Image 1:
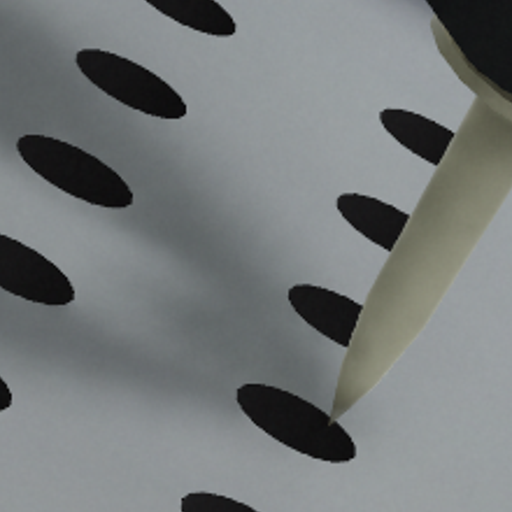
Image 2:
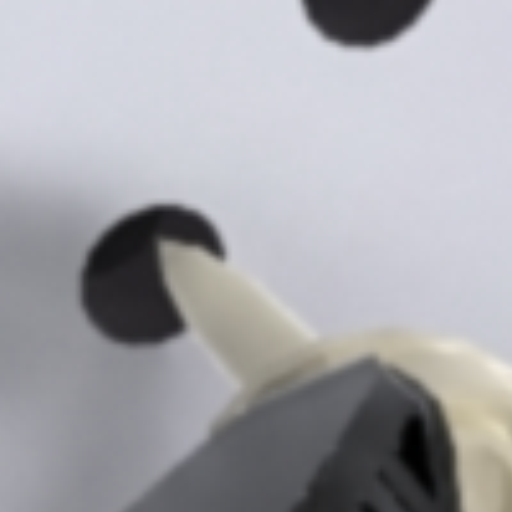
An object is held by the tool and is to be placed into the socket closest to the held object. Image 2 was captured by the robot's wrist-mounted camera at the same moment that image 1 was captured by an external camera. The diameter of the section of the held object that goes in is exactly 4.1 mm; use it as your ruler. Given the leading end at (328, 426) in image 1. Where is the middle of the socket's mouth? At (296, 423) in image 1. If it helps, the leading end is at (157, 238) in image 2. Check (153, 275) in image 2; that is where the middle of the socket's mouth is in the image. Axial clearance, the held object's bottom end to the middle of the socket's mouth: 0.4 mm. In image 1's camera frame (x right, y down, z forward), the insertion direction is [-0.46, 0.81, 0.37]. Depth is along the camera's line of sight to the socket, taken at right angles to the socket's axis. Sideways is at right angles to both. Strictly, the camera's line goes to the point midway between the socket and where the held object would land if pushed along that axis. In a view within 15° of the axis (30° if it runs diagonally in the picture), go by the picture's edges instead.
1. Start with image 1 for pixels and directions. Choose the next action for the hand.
Shift the object 2 mm left. Then push it straight in.
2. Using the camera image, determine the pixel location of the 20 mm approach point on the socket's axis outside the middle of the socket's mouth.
(419, 205)
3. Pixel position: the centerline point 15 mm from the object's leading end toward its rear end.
(422, 266)
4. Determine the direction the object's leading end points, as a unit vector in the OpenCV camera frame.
[-0.47, 0.80, 0.38]
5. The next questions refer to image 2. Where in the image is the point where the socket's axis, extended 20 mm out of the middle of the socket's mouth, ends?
(277, 417)
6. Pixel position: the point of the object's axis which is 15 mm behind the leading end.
(252, 338)
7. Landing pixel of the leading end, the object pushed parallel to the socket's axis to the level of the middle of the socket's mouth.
(155, 236)
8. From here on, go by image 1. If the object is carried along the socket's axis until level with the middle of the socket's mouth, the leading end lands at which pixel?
(326, 430)
